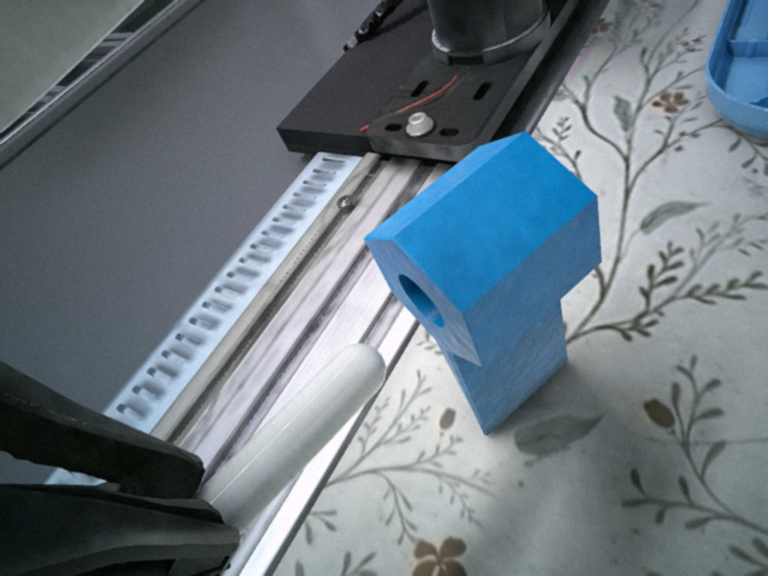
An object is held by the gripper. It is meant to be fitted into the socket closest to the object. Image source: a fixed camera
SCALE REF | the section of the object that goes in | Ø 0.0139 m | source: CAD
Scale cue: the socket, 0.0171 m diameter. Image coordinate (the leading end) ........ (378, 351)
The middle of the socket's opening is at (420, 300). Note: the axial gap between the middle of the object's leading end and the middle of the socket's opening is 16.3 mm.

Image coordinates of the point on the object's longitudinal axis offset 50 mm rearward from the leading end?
(229, 502)
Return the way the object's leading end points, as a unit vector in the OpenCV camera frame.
[0.70, -0.70, 0.10]
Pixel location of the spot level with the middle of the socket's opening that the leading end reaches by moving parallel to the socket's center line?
(427, 308)
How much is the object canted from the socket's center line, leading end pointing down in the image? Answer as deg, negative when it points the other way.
-5
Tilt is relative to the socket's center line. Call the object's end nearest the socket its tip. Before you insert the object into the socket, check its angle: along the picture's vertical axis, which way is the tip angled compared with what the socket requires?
Up
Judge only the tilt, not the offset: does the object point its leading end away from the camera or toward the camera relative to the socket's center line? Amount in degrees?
Toward, 6°
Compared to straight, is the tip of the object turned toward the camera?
Yes
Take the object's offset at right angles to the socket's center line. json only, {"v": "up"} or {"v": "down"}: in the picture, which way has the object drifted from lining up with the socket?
{"v": "down"}
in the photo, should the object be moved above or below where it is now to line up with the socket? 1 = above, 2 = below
1
